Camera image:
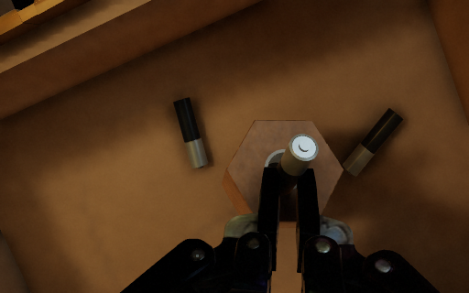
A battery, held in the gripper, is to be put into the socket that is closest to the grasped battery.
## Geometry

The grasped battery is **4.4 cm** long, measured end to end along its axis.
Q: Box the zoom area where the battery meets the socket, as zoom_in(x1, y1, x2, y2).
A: zoom_in(230, 120, 340, 230)
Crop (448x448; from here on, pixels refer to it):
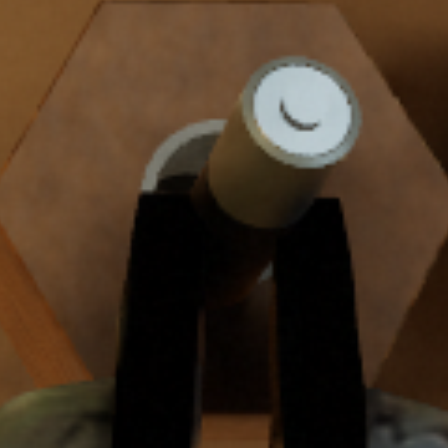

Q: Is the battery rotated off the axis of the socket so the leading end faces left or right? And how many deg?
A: Left, 2°

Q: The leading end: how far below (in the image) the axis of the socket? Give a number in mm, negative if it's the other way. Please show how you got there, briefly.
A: Leading end at [208, 263], socket at [226, 201]
Gap along the axis ≈ 0.7 mm
Pushed straight in, it lands at [207, 264]
Its miss has a component of 63.2 px down in the image
Scale that way ≈ 9.08 px/mm
Offset = 63.2 / 9.08 = 7.0 mm
Answer: 7.0

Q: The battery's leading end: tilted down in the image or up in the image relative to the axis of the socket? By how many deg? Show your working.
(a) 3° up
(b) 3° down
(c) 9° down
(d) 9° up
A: Leading end at [208, 263]
30 mm back along its center line: [270, 164]
If it were straight, that would be at [264, 212]
The difference has a component of 49.5 px up in the image
At about 10.59 px/mm, that's 49.5 / 10.59 = 4.7 mm
Its rear end leans asin(4.7 / 30) = 9° that way, so its leading end points down in the image
Answer: c

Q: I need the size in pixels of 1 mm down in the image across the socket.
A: 9.0

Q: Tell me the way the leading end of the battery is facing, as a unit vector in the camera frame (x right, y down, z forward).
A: [-0.10, 0.39, 0.92]
